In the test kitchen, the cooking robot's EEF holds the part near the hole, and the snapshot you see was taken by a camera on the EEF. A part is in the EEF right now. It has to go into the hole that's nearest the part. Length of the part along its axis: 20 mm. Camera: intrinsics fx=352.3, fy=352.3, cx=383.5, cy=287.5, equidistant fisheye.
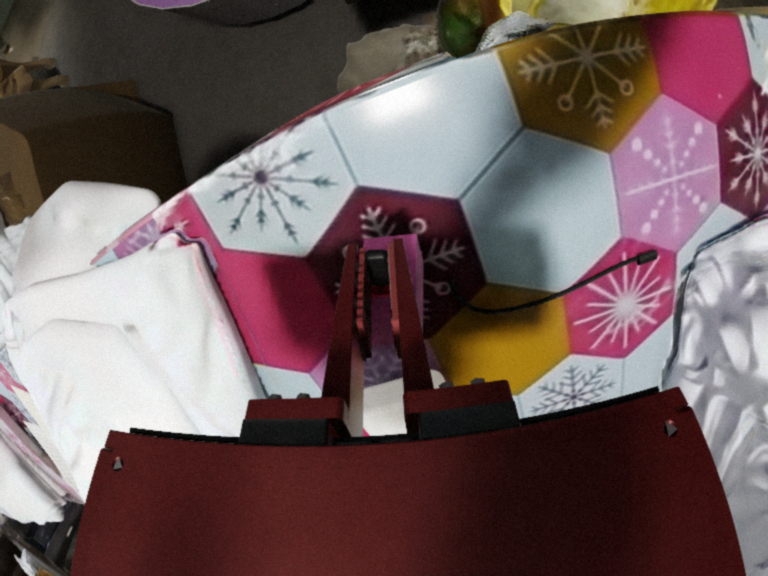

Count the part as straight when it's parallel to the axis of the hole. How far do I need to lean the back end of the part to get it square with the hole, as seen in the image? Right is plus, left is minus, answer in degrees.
-7.0°
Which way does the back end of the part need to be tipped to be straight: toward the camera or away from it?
The back end needs to be tipped toward the camera.
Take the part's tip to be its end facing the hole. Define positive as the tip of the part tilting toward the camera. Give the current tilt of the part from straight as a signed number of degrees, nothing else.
2.8
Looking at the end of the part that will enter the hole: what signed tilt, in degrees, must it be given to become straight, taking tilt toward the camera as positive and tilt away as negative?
-2.8°
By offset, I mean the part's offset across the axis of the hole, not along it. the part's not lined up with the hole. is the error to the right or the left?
to the left
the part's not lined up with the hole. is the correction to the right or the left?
to the right
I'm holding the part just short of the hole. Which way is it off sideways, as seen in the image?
Left.
